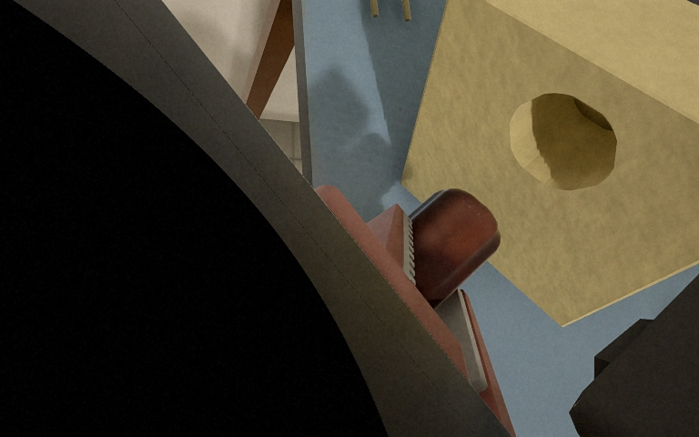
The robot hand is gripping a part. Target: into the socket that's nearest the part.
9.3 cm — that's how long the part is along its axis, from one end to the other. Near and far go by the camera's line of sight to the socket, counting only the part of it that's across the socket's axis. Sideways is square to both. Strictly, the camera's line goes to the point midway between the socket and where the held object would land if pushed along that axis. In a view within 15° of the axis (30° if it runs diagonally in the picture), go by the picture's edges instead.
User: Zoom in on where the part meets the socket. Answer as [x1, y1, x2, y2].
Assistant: [270, 60, 640, 430]
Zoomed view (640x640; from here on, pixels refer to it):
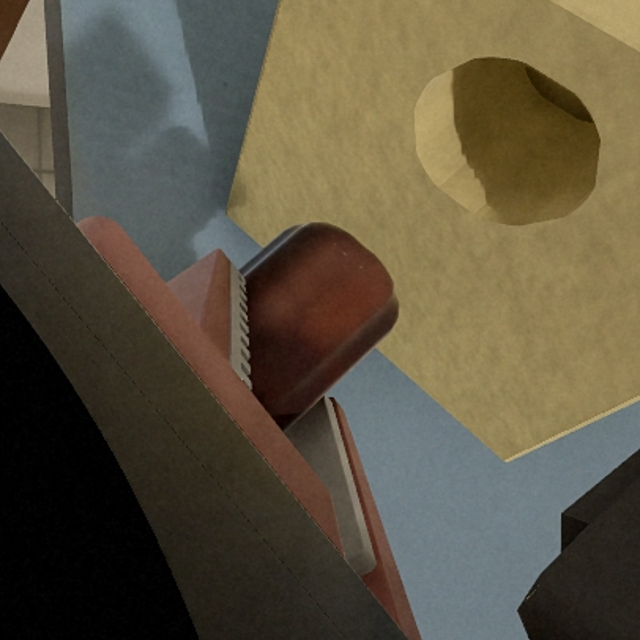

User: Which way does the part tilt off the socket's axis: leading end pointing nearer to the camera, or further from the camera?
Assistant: nearer

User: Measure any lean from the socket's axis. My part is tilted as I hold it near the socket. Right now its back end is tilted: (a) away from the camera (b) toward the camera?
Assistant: a

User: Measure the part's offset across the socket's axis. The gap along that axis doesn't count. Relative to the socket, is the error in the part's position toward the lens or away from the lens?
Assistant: Away from the lens

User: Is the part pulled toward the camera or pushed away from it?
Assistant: pushed

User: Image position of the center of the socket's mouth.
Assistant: [497, 146]

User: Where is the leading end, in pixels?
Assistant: [355, 263]

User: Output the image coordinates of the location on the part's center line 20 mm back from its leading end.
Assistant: [277, 333]

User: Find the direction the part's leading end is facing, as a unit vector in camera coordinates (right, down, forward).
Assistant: [0.76, -0.63, 0.17]

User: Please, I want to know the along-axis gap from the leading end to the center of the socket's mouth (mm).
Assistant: 22.6 mm

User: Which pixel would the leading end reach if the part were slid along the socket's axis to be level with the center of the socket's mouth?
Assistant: [427, 199]

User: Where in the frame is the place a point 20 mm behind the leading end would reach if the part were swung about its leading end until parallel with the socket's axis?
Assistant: [282, 327]

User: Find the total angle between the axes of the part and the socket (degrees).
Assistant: 11°
